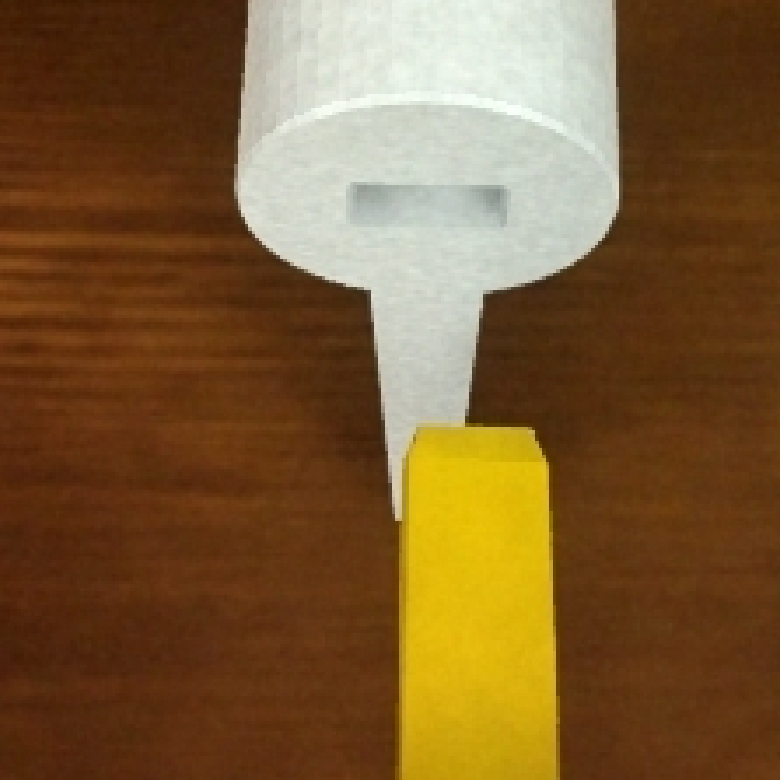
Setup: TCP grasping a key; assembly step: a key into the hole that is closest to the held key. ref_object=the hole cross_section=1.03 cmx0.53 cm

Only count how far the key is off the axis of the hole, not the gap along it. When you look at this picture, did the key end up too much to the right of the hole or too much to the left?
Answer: right
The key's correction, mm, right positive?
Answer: -3.0 mm
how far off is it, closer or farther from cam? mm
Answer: closer, 7.3 mm
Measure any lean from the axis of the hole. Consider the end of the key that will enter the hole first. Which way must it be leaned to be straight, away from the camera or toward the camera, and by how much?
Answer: Toward the camera, 10°
